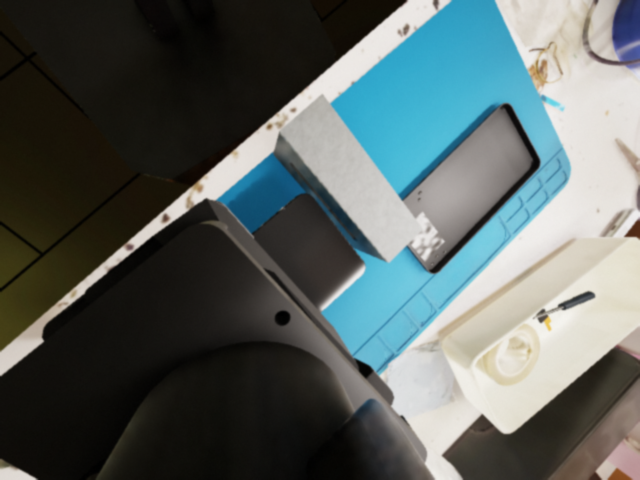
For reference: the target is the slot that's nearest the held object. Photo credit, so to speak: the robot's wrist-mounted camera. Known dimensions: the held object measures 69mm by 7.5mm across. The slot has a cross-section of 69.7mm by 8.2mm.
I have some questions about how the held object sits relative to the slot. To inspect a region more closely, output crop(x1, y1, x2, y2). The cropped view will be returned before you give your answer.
crop(230, 140, 420, 330)
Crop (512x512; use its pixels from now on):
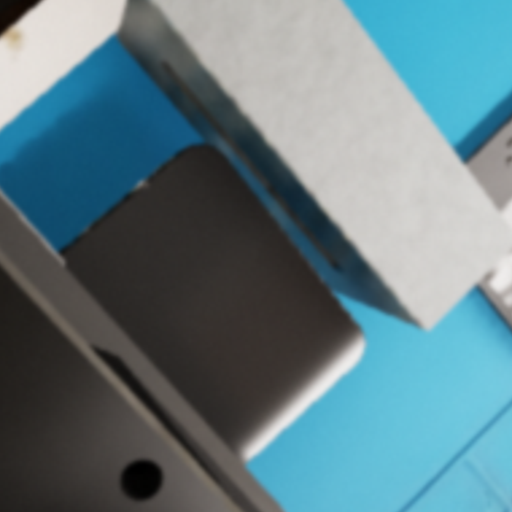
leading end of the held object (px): [291, 243]
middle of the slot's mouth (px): [256, 172]
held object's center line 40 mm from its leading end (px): [168, 351]
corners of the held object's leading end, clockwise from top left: [208, 142], [214, 140], [370, 338], [358, 332]
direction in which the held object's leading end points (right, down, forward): [0.75, -0.65, 0.09]
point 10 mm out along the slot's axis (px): [227, 199]
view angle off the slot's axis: 78.4 degrees
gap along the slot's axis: 6.2 mm
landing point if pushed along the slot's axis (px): [309, 226]
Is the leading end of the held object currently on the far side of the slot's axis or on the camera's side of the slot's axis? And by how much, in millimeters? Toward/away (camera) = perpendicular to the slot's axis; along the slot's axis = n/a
Hard to tell from this view: probably between 13.0 mm to the camera's side and 1.0 mm to the far side. A closer look or another angle would help.
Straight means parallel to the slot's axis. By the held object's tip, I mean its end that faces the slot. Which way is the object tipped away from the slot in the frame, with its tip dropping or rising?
dropping
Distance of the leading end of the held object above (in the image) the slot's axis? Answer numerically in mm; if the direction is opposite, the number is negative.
-18.8
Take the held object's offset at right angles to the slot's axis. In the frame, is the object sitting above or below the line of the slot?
Below
